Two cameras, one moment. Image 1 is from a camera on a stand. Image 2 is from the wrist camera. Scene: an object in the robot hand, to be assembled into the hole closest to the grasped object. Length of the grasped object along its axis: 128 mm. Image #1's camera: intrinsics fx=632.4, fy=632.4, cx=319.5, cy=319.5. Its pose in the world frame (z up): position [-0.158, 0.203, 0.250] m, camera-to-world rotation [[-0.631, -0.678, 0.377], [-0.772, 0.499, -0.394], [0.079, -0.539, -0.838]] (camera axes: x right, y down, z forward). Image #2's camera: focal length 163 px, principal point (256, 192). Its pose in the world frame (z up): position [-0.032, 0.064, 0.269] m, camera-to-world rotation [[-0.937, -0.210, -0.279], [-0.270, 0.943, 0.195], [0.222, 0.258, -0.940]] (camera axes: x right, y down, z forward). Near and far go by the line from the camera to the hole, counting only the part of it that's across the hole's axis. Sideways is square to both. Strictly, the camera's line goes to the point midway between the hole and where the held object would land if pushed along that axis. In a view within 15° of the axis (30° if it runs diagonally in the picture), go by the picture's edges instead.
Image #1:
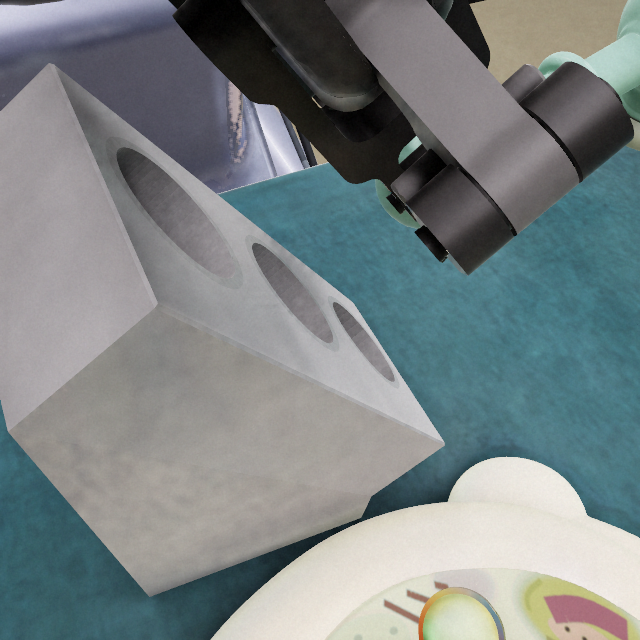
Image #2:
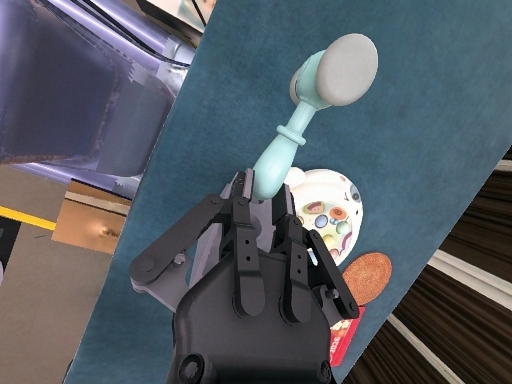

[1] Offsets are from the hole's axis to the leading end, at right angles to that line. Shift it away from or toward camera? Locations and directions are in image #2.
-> Toward
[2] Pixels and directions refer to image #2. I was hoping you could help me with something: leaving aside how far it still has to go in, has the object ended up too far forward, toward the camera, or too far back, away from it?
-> back
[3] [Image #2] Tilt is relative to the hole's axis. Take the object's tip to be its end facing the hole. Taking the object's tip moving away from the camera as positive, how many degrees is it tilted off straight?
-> -17°
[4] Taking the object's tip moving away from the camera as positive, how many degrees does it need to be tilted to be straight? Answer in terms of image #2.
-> 17°
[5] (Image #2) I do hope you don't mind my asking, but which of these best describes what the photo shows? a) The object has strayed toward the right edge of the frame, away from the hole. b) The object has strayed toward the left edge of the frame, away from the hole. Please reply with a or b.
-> b
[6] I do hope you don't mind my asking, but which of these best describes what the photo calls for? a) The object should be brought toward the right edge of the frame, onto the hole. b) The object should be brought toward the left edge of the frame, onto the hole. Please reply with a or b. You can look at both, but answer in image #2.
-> a
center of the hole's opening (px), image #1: (293, 292)
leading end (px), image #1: (382, 202)
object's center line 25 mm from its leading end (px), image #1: (455, 162)
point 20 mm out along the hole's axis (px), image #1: (349, 247)
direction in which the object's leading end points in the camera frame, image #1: [-0.86, 0.49, -0.11]
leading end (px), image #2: (255, 197)
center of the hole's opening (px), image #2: (247, 224)
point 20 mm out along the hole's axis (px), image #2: (256, 215)
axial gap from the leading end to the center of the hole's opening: 34 mm
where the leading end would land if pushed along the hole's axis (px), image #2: (240, 214)
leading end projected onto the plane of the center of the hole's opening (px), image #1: (291, 276)
